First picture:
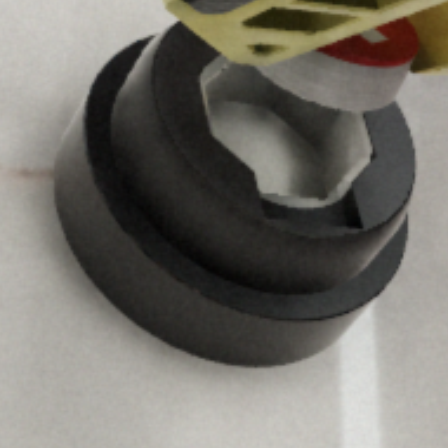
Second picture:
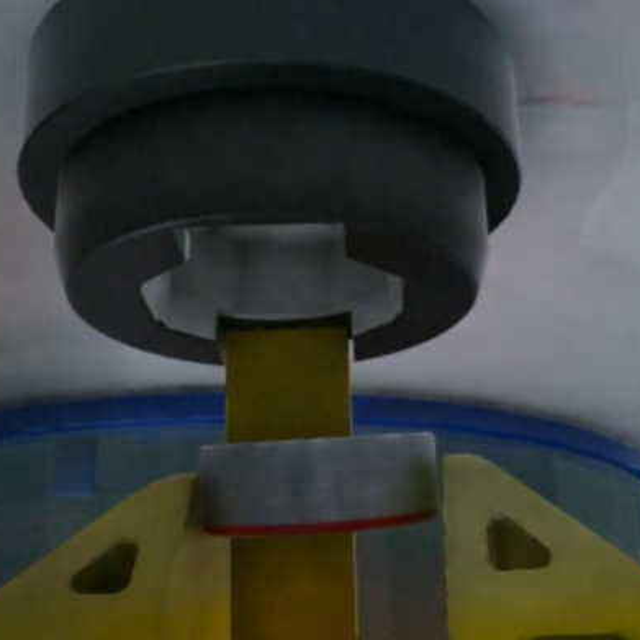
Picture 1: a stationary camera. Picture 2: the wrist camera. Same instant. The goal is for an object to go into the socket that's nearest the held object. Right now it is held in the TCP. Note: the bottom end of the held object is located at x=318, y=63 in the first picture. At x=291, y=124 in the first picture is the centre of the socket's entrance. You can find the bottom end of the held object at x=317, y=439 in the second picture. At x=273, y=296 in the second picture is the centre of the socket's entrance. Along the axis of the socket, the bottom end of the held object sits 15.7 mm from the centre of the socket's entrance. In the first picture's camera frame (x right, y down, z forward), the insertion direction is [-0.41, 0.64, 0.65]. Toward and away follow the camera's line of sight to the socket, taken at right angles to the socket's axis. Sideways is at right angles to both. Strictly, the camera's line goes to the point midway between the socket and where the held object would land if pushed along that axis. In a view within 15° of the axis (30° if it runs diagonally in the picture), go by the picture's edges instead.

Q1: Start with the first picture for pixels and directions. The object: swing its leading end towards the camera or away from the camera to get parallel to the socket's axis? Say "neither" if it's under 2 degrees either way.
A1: Away
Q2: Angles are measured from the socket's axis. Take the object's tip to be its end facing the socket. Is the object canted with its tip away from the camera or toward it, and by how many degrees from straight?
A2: Tip toward the camera, 11.9°
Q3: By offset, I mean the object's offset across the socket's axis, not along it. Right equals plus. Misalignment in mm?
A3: -1.8 mm
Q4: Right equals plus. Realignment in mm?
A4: 1.8 mm
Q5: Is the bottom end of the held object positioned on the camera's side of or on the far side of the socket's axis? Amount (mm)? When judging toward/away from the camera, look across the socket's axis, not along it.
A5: Camera's side, 4.6 mm
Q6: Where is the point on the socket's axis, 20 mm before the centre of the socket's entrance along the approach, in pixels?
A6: x=357, y=32
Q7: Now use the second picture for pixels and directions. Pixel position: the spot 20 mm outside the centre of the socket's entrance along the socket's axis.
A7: x=273, y=492
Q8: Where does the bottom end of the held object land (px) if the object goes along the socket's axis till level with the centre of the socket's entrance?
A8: x=314, y=285
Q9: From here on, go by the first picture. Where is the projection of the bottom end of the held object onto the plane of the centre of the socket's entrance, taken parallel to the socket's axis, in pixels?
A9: x=267, y=135
